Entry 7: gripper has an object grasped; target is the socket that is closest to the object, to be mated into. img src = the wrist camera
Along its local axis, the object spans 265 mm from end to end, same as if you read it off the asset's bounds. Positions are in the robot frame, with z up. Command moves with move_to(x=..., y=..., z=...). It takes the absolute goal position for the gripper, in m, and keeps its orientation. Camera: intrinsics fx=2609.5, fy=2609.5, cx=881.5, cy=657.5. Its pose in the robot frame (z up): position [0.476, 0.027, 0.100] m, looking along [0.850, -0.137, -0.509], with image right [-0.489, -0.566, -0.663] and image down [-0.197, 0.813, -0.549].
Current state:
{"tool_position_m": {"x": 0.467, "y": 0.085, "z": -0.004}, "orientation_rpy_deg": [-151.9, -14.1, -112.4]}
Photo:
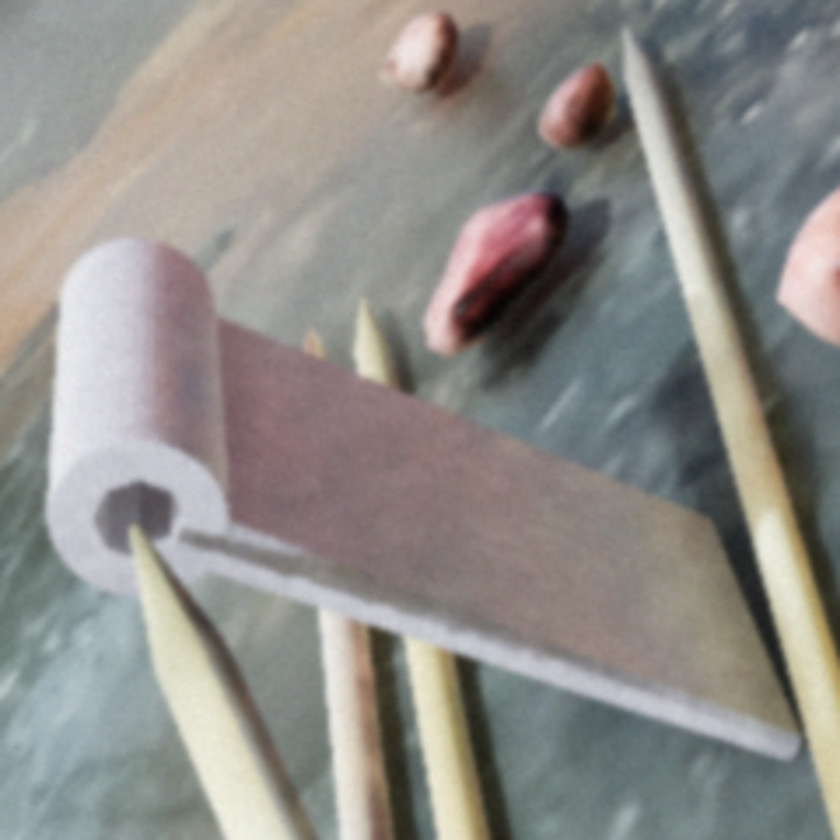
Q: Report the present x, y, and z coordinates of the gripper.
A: {"x": 0.467, "y": 0.085, "z": -0.004}
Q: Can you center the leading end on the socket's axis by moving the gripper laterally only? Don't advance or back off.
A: move_to(x=0.467, y=0.085, z=-0.004)
